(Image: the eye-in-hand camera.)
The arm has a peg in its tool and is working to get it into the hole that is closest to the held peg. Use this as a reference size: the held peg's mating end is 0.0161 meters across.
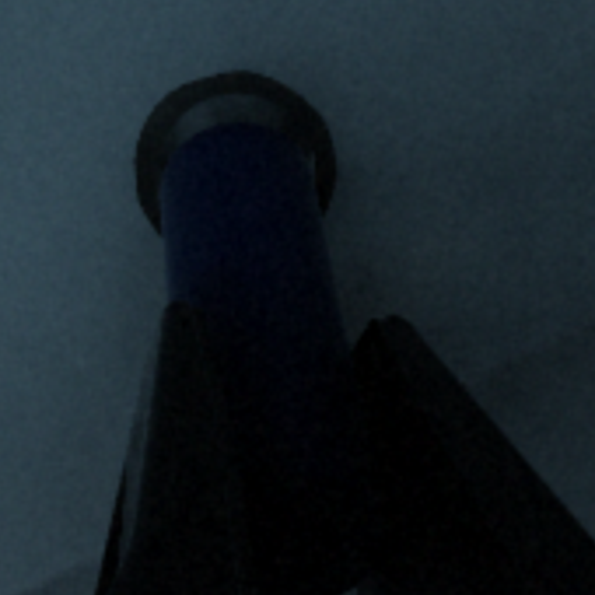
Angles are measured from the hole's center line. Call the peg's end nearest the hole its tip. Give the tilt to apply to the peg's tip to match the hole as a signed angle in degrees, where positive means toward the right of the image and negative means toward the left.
+4°

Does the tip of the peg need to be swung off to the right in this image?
Yes.

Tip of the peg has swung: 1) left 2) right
1

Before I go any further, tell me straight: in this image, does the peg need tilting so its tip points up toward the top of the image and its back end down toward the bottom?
No

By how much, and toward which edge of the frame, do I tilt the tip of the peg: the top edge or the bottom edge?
21° toward the bottom edge

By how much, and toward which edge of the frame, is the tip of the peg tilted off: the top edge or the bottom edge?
21° toward the top edge
